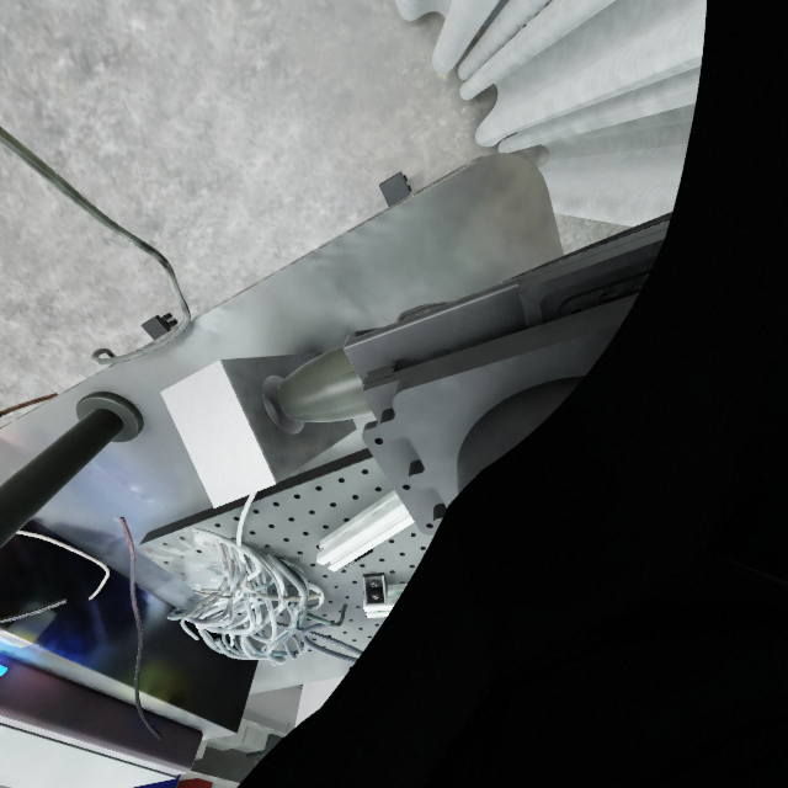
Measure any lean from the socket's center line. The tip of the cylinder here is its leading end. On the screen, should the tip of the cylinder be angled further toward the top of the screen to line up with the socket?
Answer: No
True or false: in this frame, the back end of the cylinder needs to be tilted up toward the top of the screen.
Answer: True
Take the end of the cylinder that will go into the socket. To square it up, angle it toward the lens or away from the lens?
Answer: Toward the lens
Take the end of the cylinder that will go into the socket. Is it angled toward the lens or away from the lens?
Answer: Away from the lens
